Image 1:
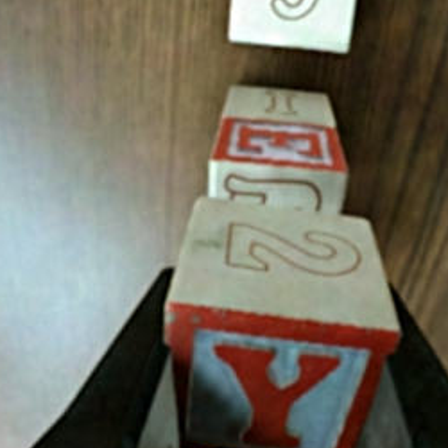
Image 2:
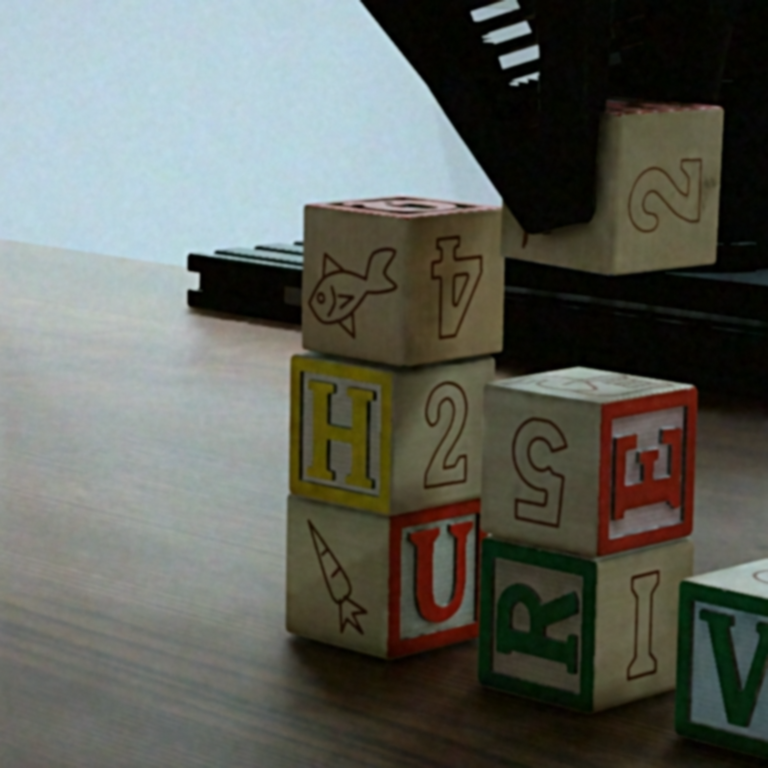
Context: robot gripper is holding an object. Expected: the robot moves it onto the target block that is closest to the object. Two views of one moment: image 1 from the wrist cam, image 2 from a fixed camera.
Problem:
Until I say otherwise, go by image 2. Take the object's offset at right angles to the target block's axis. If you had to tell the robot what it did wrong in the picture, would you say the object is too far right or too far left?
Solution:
I'd say it's too far right.

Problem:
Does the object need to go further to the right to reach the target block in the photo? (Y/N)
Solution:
N

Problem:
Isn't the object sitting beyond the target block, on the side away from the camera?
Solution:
No
